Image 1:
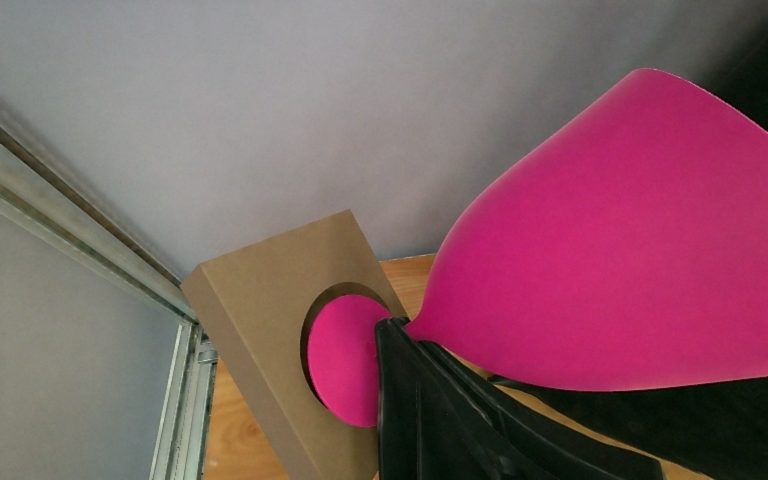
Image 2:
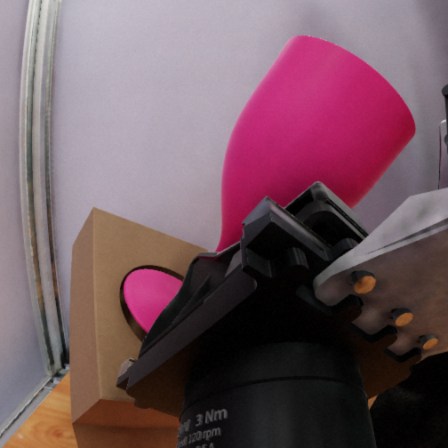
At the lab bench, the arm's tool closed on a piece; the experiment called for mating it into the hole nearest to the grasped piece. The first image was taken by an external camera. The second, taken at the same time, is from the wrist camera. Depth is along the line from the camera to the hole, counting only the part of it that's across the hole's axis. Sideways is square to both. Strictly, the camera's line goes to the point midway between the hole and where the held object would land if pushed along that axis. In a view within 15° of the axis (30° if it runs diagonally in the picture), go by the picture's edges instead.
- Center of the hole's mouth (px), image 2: (175, 312)
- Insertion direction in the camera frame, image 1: [-0.69, 0.35, 0.63]
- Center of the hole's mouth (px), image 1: (357, 342)
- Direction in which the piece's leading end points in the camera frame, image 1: [-0.63, 0.50, 0.59]
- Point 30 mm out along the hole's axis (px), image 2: (202, 284)

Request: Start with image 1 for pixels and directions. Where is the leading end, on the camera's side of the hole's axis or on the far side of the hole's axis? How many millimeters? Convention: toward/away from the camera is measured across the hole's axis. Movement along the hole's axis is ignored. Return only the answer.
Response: 0.8 mm to the camera's side
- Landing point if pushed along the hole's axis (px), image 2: (171, 318)
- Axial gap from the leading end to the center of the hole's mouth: 6.0 mm
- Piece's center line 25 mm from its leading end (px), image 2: (200, 284)
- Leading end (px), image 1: (363, 353)
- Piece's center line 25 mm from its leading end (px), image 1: (389, 342)
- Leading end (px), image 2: (176, 312)

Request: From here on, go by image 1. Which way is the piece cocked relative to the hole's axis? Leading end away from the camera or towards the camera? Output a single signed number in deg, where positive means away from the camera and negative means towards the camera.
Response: 2

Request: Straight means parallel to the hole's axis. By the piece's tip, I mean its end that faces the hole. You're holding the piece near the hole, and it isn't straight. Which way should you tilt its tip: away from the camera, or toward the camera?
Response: toward
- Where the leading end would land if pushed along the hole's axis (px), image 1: (357, 354)
